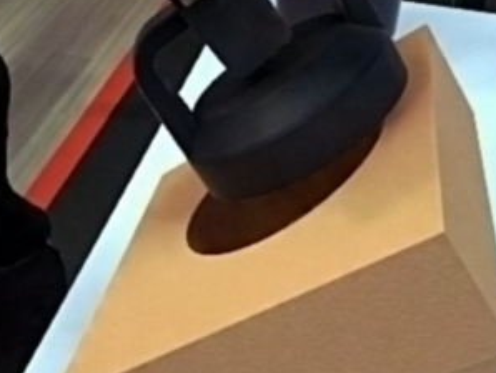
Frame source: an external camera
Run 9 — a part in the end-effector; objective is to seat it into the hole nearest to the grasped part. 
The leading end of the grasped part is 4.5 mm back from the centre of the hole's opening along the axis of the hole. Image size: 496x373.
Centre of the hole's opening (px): (280, 173)
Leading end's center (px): (303, 127)
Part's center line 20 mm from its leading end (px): (272, 76)
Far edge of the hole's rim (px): (262, 141)
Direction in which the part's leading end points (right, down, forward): [0.51, 0.70, 0.49]
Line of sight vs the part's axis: 70.1 deg
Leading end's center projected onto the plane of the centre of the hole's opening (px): (310, 138)
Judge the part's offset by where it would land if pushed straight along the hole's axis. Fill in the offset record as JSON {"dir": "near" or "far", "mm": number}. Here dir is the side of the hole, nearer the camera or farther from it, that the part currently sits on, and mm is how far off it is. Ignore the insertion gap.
{"dir": "far", "mm": 10.3}
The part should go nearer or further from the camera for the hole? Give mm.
Nearer, 10.3 mm.
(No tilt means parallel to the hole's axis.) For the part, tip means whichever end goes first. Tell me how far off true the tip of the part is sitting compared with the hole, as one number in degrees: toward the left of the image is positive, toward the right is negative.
2.3°
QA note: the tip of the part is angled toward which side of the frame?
Left
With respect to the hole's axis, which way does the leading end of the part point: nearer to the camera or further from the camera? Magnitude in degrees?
Further, 1.2 deg
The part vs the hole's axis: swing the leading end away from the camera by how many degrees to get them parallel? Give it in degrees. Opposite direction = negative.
-1.2
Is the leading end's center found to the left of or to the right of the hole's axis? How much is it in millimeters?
Right, 14.5 mm
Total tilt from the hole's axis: 2.6 deg
